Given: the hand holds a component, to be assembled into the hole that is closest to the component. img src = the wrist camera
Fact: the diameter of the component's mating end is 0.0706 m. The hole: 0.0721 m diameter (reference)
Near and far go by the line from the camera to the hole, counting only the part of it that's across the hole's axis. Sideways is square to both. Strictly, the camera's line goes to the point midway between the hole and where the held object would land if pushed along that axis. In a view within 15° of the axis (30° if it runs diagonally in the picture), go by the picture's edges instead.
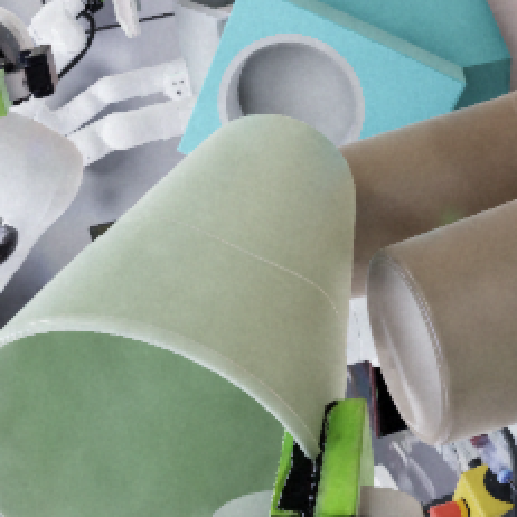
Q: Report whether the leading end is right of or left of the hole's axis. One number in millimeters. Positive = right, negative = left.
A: 12
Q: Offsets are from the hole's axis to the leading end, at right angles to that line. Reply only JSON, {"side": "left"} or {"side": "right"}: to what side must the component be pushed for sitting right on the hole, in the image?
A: {"side": "left"}
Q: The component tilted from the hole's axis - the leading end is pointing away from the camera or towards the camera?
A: towards
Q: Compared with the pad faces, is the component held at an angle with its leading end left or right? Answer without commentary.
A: right
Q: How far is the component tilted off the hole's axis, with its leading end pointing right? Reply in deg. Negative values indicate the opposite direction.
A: -1
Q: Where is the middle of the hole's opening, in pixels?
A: [290, 107]
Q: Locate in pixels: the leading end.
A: [271, 192]
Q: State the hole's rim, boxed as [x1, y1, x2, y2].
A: [226, 42, 356, 169]
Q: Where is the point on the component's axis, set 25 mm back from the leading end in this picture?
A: [259, 219]
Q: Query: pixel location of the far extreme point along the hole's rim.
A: [259, 160]
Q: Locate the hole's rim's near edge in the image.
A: [322, 51]
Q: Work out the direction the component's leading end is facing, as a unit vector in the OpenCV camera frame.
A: [0.21, -0.37, 0.90]
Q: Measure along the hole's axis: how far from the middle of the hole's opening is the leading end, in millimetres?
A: Hard to tell at this size: about 88 to 130 mm. A closer look would help.
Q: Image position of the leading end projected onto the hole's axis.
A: [241, 182]
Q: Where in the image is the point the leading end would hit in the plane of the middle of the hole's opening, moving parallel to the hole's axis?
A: [312, 113]
